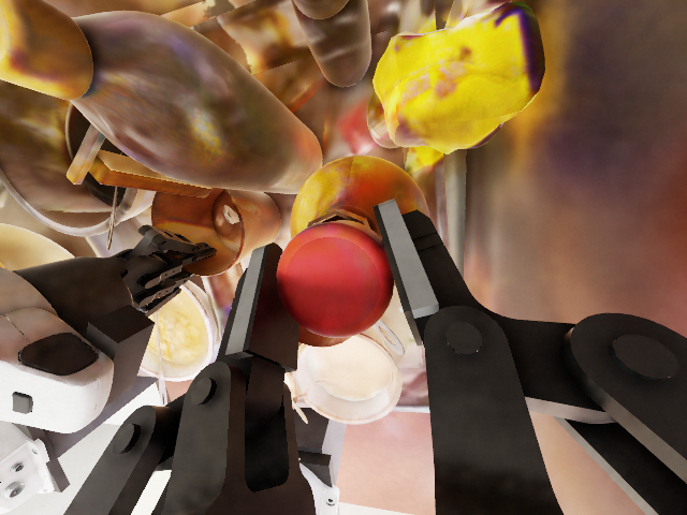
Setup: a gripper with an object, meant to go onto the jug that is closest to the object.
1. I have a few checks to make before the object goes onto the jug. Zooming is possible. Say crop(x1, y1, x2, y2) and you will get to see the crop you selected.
crop(260, 130, 450, 320)
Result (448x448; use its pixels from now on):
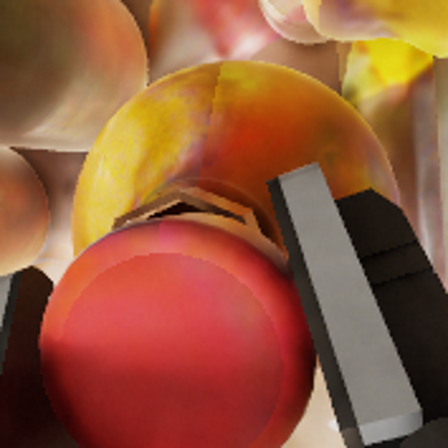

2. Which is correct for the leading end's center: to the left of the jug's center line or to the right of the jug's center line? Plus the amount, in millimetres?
3.7 mm right

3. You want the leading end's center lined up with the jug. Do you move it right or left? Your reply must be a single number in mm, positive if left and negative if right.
+3.7

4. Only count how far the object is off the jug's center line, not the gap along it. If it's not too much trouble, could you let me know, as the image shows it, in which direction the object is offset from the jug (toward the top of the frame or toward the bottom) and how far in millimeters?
Toward the bottom of the frame, 6.0 mm

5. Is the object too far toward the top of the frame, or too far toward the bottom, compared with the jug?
Too far toward the bottom

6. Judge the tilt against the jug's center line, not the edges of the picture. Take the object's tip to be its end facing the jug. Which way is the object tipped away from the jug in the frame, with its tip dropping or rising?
dropping

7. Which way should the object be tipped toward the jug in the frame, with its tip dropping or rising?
rising
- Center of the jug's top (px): (180, 281)
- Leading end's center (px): (197, 324)
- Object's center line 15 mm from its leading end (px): (180, 350)
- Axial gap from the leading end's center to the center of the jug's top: 4.2 mm
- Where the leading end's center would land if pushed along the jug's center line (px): (202, 317)
